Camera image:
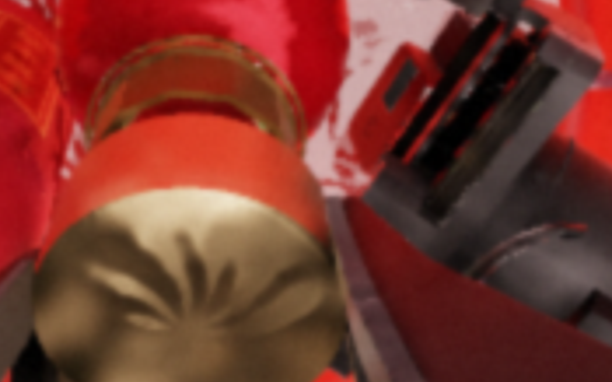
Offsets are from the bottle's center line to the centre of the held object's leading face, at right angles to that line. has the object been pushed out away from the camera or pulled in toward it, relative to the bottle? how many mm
pulled in toward the camera, 2 mm

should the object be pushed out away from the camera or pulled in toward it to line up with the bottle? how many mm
pushed out away from the camera, 2 mm

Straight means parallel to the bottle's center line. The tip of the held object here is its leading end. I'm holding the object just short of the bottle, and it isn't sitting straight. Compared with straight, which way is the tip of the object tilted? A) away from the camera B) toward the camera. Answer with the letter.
B

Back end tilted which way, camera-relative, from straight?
Away from the camera.

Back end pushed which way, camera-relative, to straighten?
Toward the camera.
